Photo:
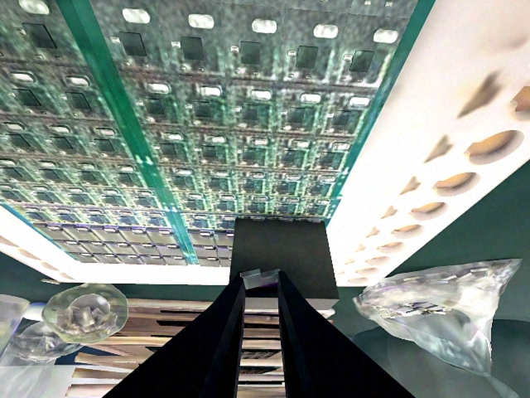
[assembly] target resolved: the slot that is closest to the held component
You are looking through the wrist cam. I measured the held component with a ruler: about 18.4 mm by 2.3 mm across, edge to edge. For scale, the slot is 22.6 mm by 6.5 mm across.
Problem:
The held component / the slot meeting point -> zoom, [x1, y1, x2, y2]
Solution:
[210, 240, 310, 340]
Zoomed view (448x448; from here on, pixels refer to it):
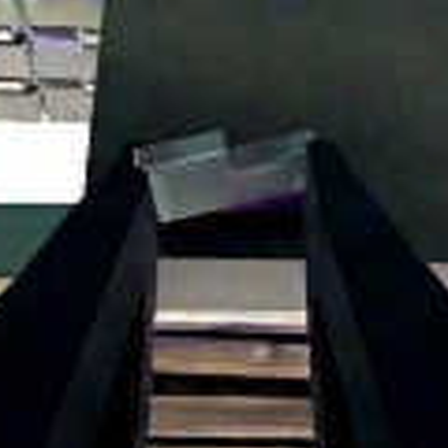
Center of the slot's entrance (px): (243, 207)
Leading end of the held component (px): (231, 196)
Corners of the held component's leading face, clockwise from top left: (150, 204), (306, 169), (311, 189), (153, 225)
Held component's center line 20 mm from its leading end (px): (228, 140)
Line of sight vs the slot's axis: 18°
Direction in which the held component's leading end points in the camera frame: [0.00, 0.58, 0.81]
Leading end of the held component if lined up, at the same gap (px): (249, 175)
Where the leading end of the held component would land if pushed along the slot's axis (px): (227, 227)
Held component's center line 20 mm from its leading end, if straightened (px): (240, 129)
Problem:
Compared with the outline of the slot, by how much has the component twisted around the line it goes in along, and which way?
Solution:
Anticlockwise, 13°.
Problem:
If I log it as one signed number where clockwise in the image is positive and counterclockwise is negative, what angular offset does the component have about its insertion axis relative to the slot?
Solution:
-13°
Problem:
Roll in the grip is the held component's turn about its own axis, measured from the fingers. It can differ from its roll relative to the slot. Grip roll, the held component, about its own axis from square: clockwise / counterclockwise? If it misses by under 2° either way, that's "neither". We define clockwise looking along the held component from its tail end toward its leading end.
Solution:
Counterclockwise
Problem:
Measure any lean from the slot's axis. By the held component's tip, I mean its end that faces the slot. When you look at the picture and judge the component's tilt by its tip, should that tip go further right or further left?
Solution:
The tip should go further left.
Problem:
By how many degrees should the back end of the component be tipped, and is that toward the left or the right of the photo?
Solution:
3°, toward the right.
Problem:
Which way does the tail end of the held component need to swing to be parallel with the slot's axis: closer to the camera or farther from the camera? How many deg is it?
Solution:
Farther, 4°
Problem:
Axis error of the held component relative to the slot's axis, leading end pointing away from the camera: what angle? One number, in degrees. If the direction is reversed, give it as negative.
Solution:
4
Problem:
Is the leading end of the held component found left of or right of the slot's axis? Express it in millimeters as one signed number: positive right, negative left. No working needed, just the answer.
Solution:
-1.7
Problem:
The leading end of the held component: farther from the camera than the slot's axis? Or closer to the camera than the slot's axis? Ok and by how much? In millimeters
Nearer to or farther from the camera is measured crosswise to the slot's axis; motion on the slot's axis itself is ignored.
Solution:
Closer, 2.8 mm
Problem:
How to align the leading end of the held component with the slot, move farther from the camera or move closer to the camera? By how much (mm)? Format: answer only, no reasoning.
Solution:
Farther, 2.8 mm
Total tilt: 5°
